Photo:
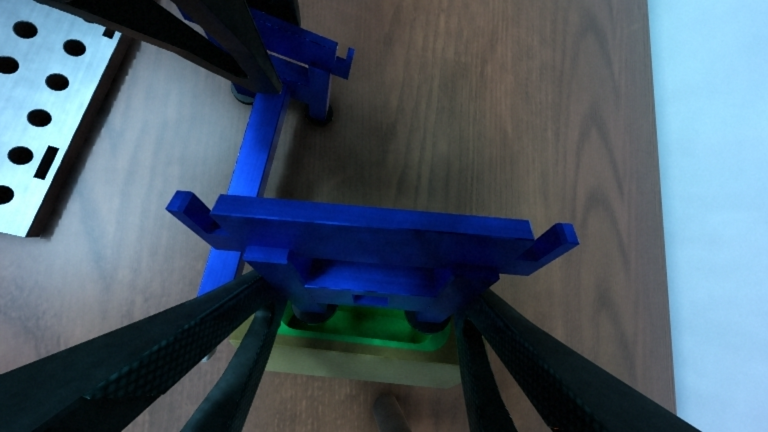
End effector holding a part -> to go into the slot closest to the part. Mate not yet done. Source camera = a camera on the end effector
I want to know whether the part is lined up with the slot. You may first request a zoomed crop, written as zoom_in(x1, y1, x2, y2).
zoom_in(200, 72, 560, 432)
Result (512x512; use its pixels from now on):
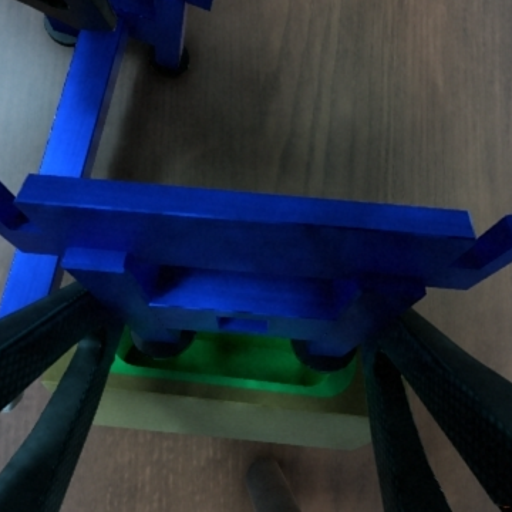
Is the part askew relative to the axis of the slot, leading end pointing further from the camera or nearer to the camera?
Further
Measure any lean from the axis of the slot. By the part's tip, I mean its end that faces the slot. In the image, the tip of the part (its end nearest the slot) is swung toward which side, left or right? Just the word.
right
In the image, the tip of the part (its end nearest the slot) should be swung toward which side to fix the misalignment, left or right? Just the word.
left
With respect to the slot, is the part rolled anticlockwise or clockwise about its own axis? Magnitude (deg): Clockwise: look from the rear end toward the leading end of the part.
0°
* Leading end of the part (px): [244, 331]
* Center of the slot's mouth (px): [227, 337]
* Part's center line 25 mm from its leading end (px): [244, 310]
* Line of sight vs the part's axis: 12°
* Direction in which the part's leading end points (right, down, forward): [-0.05, 0.53, 0.85]
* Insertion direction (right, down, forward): [-0.19, 0.65, 0.73]
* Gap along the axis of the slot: 6.8 mm
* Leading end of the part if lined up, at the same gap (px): [230, 330]
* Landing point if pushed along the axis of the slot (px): [241, 339]
